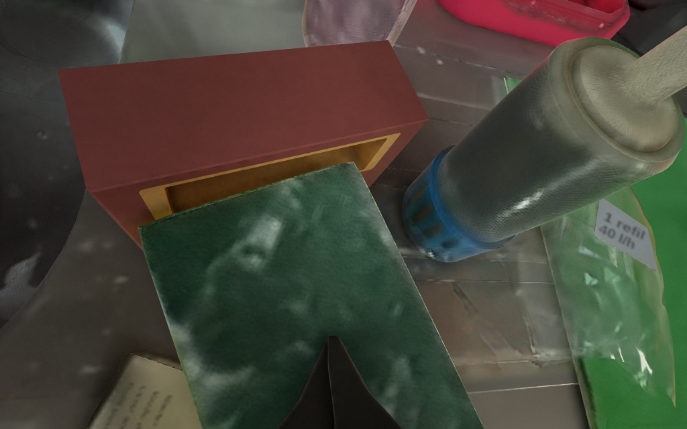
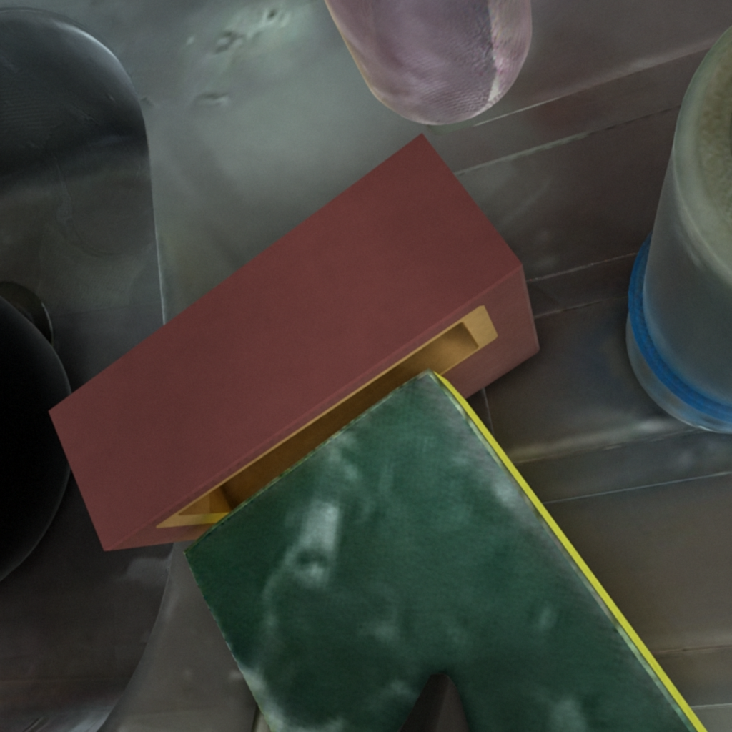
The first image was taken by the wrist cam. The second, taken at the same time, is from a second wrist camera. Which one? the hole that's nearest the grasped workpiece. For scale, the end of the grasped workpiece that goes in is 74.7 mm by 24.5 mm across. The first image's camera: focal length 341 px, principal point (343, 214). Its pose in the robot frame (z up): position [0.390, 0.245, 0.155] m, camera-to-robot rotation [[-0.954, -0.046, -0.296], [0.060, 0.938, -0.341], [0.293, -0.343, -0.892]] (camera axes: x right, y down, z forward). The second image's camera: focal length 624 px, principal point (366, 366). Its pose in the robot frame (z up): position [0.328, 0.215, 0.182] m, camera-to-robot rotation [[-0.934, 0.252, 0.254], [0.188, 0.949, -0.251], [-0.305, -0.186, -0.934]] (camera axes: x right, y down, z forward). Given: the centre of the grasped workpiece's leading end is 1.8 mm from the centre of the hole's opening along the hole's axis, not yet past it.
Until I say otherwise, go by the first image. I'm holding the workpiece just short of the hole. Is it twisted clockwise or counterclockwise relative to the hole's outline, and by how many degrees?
Counterclockwise, 2 degrees.
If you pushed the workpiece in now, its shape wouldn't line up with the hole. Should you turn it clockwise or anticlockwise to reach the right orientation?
Turn it clockwise.
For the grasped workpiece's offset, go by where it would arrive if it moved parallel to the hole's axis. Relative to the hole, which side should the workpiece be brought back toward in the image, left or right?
Right
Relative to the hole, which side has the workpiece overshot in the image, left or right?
Left
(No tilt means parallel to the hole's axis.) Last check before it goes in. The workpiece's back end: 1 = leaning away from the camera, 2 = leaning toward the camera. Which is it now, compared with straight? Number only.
1
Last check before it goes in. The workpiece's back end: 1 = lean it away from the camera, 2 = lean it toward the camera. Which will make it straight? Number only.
2
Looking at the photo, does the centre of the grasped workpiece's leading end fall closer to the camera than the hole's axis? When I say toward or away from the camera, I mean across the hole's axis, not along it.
no
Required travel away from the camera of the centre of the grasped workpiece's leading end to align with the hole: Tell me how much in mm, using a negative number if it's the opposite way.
-6.3
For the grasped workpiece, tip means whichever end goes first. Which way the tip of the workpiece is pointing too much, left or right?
It points too much to the left.
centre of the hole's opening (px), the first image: (284, 177)
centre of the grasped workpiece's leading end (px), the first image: (256, 198)
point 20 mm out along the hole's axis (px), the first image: (304, 228)
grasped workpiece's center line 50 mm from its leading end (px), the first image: (310, 330)
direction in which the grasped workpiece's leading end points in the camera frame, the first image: [-0.41, -0.90, 0.18]
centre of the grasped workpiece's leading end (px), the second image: (317, 460)
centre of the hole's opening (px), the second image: (334, 428)
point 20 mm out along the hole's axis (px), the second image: (377, 503)
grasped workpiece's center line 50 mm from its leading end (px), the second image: (432, 647)
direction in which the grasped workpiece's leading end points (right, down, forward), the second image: [-0.53, -0.79, 0.30]
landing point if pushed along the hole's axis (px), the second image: (313, 453)
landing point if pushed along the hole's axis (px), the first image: (254, 194)
